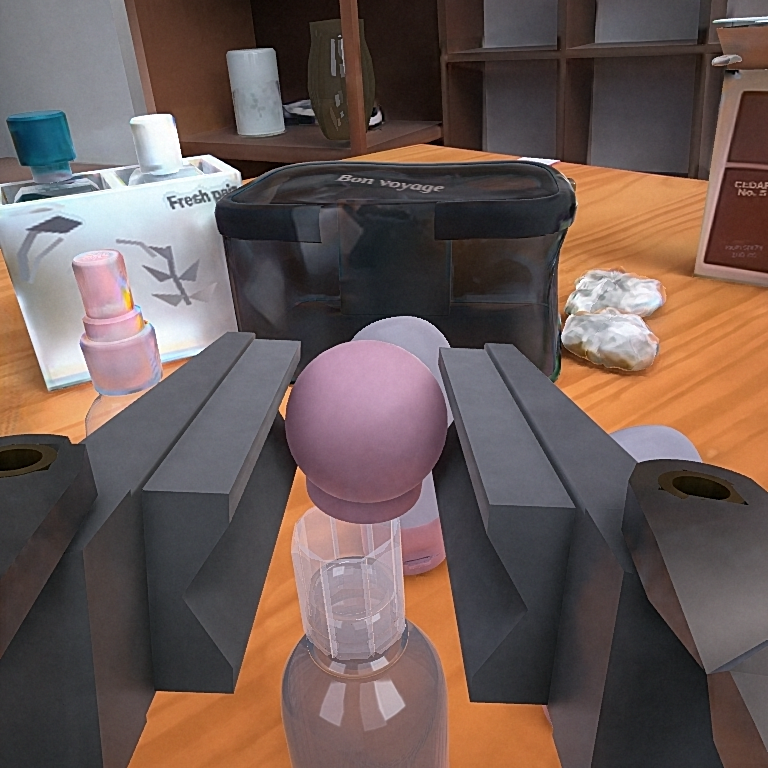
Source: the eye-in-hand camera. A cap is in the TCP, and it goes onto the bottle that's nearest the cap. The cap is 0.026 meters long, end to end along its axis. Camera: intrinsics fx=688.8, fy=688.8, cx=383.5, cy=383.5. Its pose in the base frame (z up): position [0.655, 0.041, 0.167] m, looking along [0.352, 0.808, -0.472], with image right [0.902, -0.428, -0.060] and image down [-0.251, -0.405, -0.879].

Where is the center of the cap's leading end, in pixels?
[364, 483]
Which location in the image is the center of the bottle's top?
[345, 527]
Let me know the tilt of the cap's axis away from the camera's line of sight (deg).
49 degrees
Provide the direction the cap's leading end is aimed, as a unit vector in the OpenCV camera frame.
[-0.05, 0.84, 0.54]
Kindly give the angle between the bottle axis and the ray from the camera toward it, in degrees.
50 degrees
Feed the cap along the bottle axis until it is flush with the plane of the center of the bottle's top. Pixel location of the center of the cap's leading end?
[366, 507]
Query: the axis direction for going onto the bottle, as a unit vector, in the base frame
[0.00, 0.00, -1.00]
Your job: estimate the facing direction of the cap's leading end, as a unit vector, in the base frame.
[-0.06, 0.12, -0.99]
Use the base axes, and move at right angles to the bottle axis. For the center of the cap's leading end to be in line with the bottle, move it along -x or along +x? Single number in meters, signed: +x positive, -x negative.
-0.0051
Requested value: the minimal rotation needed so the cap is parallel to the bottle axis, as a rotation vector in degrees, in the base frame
[-7, -4, 0]
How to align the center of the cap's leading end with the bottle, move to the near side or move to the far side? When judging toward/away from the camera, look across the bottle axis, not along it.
near side
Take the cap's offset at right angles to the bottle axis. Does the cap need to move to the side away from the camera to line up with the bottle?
No
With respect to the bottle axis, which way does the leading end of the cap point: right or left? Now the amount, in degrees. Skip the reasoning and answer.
left, 6 degrees
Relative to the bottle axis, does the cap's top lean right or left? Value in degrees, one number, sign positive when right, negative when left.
6
